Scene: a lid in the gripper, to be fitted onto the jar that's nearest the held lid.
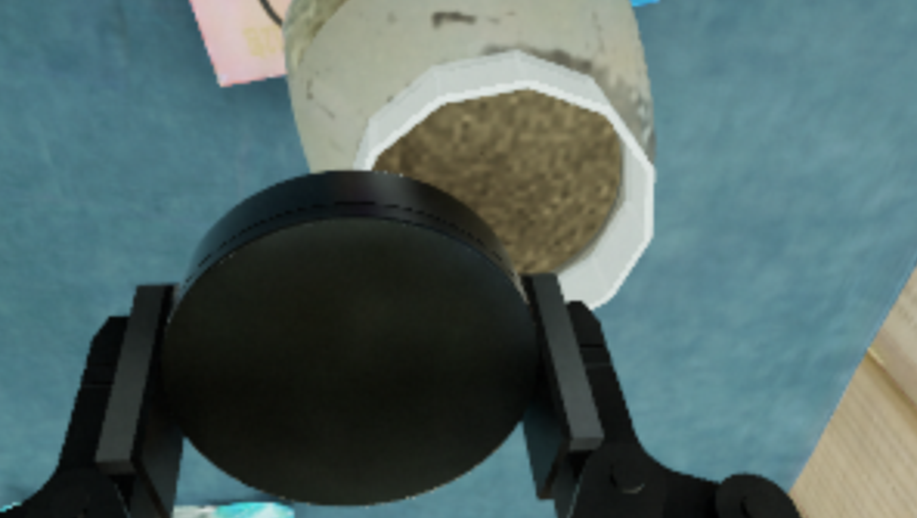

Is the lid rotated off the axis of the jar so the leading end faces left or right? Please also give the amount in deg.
3.4° left

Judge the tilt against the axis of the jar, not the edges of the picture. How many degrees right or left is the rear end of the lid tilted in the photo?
3.4° right.

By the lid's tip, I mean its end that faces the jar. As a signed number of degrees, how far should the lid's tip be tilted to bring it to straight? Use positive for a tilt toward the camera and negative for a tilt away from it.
+3.6°

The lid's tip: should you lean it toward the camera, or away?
toward

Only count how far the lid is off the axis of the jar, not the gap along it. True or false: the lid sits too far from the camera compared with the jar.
True
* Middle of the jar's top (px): [501, 231]
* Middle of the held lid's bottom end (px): [353, 324]
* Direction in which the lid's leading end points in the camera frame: [-0.09, -0.55, 0.83]
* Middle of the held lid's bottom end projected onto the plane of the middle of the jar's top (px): [354, 301]
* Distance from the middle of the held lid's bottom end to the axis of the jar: 32.5 mm
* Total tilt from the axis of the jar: 5.0°
